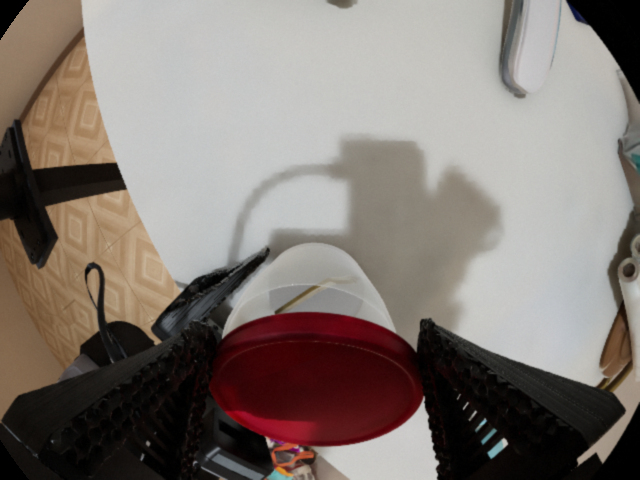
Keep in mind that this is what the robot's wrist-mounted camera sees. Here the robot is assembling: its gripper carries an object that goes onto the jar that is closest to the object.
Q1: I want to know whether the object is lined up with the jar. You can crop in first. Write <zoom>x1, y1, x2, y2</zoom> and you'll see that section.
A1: <zoom>130, 100, 510, 480</zoom>
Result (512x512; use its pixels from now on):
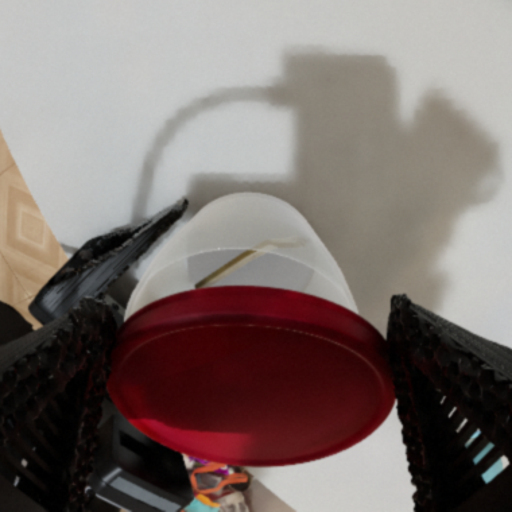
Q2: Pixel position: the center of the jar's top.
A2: [241, 355]
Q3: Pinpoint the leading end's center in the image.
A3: [250, 392]
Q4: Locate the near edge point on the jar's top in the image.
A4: [246, 245]
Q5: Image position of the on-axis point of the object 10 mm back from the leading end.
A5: [248, 416]
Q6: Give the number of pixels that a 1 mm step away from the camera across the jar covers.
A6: 1.9
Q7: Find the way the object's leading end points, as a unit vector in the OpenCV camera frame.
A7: [0.05, -0.39, 0.92]
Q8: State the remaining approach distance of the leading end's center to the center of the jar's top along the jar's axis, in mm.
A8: 15.0 mm
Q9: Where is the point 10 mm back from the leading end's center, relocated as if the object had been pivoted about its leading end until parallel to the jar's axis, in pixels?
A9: [249, 414]
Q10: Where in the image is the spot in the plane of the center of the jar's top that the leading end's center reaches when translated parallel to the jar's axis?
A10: [251, 363]
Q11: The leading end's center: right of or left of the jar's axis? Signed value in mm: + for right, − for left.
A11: 4.1
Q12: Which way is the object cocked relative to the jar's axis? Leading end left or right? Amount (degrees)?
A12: Right, 1°
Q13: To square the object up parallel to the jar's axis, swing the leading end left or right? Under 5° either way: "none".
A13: none
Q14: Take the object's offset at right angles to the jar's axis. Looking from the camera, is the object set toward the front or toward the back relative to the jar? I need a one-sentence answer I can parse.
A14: It is set toward the back.
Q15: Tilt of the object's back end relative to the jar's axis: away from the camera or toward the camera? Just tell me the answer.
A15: Away
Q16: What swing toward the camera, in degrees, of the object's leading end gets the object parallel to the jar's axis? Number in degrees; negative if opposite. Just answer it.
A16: -8
